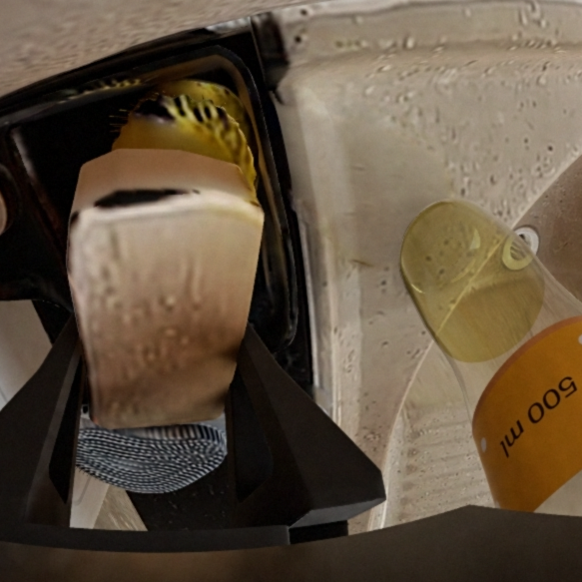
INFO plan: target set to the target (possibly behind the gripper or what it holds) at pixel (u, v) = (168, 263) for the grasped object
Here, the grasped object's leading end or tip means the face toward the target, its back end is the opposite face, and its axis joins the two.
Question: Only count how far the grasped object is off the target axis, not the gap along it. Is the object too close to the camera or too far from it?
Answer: Too close
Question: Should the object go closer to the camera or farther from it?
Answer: Farther
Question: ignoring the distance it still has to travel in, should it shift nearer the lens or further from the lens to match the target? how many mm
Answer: further from the lens, 5.1 mm
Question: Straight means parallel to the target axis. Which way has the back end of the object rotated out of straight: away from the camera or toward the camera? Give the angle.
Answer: Away from the camera, 4°
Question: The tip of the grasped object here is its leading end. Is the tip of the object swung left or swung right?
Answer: It's swung left.
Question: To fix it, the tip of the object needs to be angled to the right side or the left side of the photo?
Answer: It needs to be angled to the right side.
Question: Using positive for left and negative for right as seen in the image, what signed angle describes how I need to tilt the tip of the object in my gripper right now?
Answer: -16°
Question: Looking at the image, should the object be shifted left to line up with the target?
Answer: No
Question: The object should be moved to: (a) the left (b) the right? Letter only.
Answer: b
